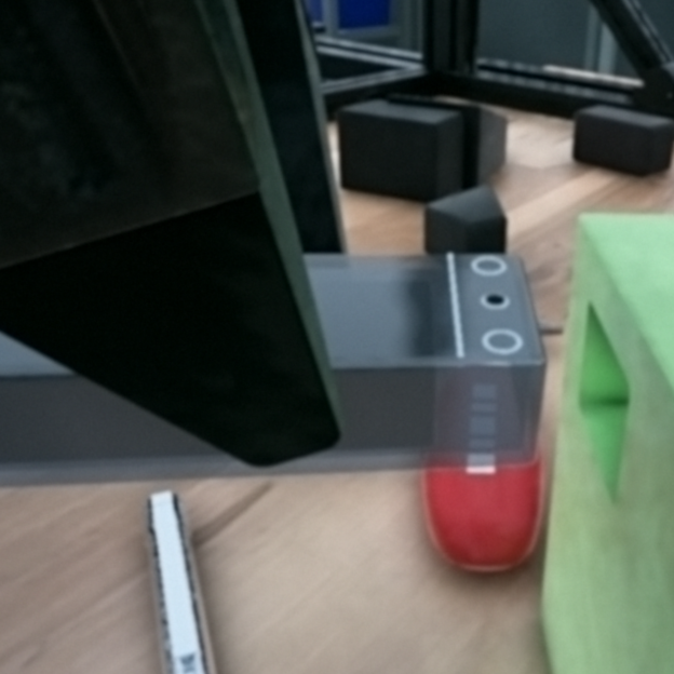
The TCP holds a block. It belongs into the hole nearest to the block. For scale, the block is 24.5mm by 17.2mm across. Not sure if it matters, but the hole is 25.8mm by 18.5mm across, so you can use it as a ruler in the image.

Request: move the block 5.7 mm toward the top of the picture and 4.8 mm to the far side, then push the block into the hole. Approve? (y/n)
No. That move goes the wrong way. Twist the block 8 degrees counterclockwise, as seen from its back end. Shift the block 5.7 mm toward the bottom of the picture and 4.8 mm to the far side. Then guide it straight in.

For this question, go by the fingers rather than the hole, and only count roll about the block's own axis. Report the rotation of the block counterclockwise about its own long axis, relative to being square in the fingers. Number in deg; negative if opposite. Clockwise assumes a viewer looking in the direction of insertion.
-6

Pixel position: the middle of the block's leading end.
(529, 355)

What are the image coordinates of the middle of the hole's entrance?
(600, 396)

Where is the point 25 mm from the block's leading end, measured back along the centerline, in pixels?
(332, 359)

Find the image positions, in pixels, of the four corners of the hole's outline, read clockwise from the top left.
(589, 296), (631, 387), (614, 510), (577, 403)

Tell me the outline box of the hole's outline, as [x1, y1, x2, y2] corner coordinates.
[577, 296, 631, 510]

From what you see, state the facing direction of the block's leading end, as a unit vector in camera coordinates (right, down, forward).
[0.99, -0.01, 0.17]

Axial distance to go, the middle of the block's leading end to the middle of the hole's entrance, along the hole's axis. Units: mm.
10.5 mm

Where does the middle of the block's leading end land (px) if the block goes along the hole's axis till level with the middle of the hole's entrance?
(608, 354)
